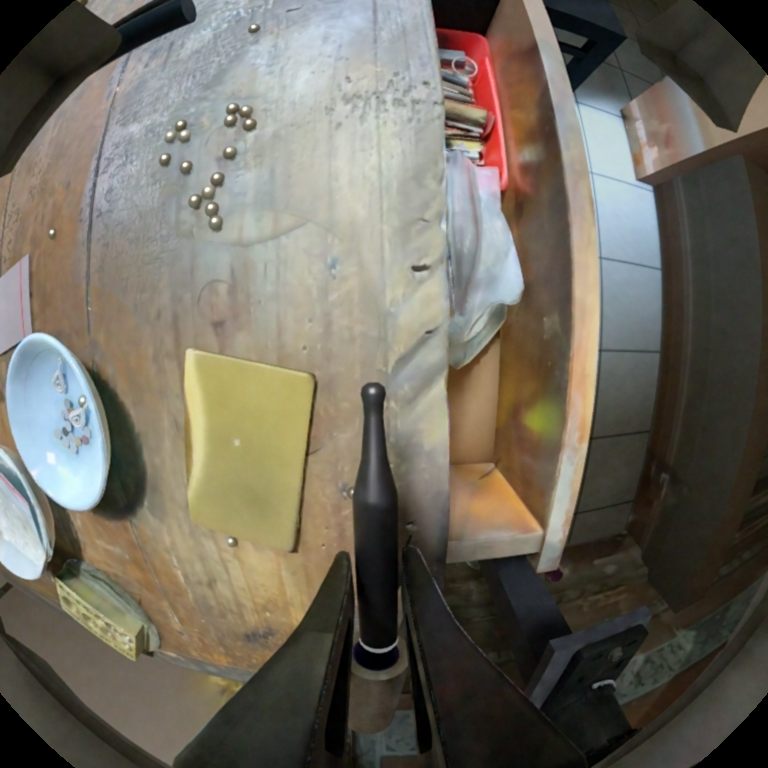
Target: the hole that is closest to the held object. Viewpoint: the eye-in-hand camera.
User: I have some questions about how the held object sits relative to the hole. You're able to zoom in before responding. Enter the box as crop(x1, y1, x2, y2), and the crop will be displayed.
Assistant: crop(290, 510, 490, 710)
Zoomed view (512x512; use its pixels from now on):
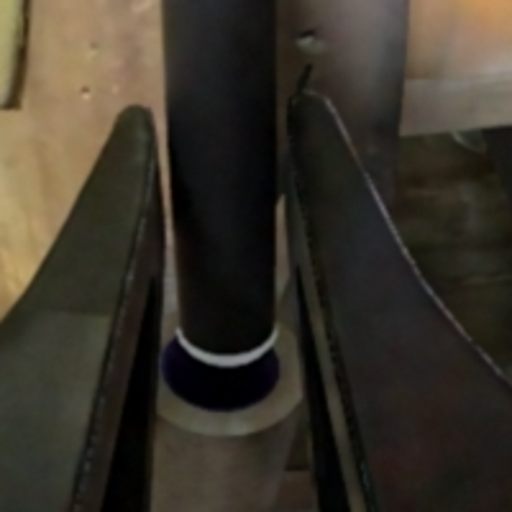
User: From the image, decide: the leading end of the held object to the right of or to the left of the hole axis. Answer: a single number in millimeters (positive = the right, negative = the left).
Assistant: +0.5
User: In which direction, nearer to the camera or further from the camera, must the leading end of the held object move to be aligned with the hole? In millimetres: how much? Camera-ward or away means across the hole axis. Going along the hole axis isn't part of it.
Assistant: Further, 3.0 mm
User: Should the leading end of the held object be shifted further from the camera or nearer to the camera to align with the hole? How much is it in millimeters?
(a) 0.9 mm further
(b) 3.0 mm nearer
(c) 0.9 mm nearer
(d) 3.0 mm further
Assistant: d
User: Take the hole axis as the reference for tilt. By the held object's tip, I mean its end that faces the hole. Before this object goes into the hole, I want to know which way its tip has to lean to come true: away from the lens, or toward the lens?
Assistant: Away from the lens
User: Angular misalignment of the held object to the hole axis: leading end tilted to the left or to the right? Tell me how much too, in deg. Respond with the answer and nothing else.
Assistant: Right, 6°
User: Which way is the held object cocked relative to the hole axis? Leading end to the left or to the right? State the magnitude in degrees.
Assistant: Right, 6°
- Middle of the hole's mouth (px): (220, 366)
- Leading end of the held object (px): (227, 340)
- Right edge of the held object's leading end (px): (273, 342)
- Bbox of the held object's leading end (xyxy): [182, 311, 272, 371]
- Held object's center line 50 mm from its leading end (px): (219, 29)
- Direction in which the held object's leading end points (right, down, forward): [0.01, 1.00, 0.06]
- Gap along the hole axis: 11.5 mm
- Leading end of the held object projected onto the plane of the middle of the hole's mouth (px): (221, 382)
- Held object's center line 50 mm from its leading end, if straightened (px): (264, 64)
